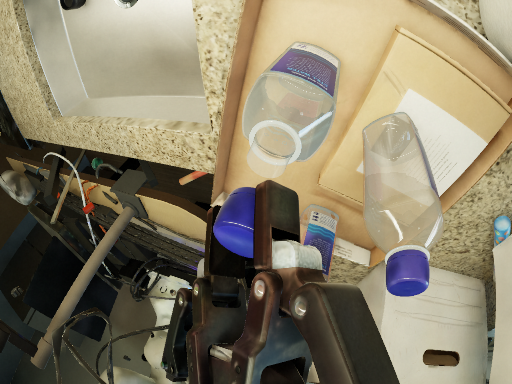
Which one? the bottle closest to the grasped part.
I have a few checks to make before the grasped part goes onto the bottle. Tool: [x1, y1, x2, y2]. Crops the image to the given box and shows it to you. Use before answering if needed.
[190, 100, 360, 270]
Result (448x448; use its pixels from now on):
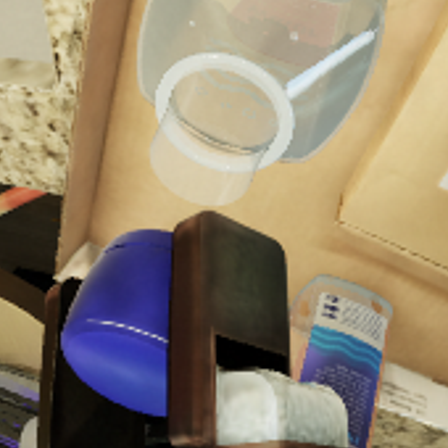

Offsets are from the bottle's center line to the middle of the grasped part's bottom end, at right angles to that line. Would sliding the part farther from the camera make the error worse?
Yes

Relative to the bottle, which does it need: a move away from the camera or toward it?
toward

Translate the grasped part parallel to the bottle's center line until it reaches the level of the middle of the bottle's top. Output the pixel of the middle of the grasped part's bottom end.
[212, 195]

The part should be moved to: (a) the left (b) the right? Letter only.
a

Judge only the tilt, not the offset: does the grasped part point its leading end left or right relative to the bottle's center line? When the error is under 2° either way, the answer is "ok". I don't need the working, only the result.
ok

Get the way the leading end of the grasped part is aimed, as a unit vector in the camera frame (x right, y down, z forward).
[0.32, -0.70, 0.64]

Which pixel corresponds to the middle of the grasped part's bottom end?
[175, 283]

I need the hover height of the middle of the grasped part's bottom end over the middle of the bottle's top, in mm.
26.0 mm

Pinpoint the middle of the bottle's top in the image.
[200, 164]

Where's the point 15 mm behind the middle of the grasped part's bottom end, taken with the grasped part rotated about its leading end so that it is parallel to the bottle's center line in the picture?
[148, 344]
